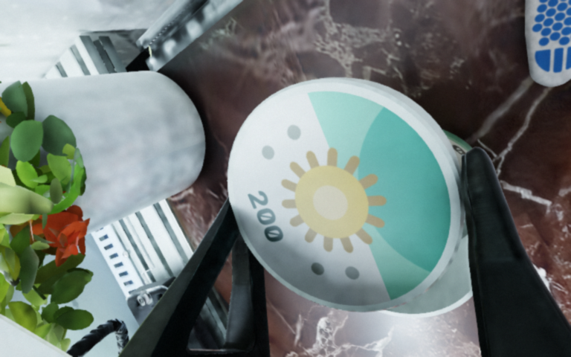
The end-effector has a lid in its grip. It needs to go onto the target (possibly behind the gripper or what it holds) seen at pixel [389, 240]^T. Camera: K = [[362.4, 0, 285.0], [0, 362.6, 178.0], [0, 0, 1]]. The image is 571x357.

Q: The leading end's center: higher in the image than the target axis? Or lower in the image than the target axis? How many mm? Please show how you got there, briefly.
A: Leading end at (341, 191), target at (389, 240)
Gap along the axis ≈ 24.4 mm
Pushed straight on, it lands at (361, 172)
Its miss has a component of 61.3 px up in the image
Scale that way ≈ 2.13 px/mm
Offset = 61.3 / 2.13 = 28.8 mm
=> higher, 28.8 mm
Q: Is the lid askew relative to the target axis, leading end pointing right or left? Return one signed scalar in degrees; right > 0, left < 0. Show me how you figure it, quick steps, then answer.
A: Leading end at (341, 191)
10 mm back along its center line: (332, 201)
If it were straight, that would be at (331, 201)
The difference has a component of 0.4 px right
At about 2.77 px/mm, that's 0.4 / 2.77 = 0.1 mm
Its rear end leans asin(0.1 / 10) = 1° that way, so its leading end points left
=> -1
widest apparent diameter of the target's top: 190 px
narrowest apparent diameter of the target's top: 155 px
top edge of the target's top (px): (399, 153)
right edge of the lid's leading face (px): (462, 213)
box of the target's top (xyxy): [307, 152, 492, 316]
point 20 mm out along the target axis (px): (377, 263)
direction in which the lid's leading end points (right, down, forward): [0.45, -0.30, 0.84]
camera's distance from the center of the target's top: 16.6 cm
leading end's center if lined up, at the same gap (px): (375, 268)
